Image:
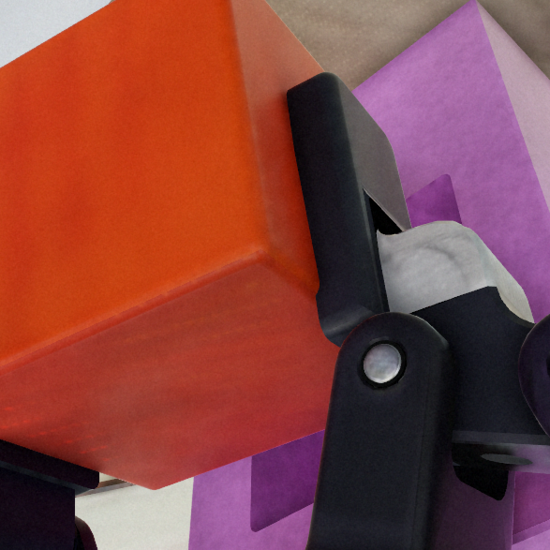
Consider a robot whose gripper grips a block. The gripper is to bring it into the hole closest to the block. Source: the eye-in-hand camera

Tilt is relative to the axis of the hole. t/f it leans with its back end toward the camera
true
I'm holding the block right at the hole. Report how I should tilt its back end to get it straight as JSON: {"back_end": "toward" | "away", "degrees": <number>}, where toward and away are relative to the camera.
{"back_end": "away", "degrees": 19}
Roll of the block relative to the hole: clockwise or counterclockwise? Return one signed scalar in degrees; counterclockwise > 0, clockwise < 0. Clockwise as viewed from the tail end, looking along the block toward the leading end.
-2
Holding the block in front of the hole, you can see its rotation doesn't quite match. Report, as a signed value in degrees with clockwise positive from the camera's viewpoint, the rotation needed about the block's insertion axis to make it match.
-2 degrees
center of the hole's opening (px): (355,342)
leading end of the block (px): (269,300)
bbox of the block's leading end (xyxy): [143, 124, 442, 493]
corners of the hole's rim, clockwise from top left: (254,300), (450,169), (507,405), (250,535)
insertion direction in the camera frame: [0.69, 0.53, 0.50]
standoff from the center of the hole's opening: 21.1 mm
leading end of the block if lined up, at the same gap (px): (275,288)
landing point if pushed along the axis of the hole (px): (350,353)
